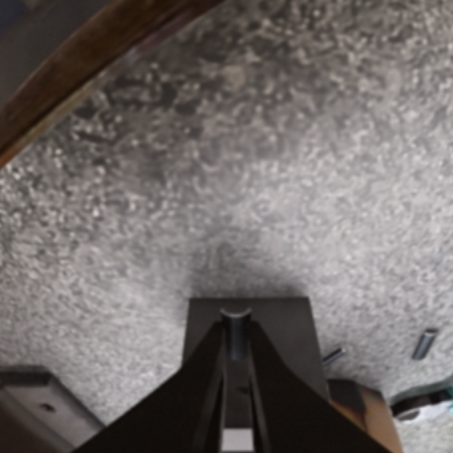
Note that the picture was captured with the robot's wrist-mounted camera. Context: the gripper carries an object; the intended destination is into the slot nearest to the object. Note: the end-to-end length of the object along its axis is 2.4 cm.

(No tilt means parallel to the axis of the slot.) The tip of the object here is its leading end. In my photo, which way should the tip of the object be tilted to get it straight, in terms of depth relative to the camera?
Toward the camera
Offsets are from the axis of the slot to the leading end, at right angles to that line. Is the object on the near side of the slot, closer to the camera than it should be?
No
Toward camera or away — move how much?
2.0 mm toward the camera.
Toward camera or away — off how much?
2.0 mm away from the camera.
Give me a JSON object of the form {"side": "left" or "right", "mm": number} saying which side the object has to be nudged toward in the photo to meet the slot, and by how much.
{"side": "right", "mm": 4.1}
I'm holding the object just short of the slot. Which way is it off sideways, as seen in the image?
Left.
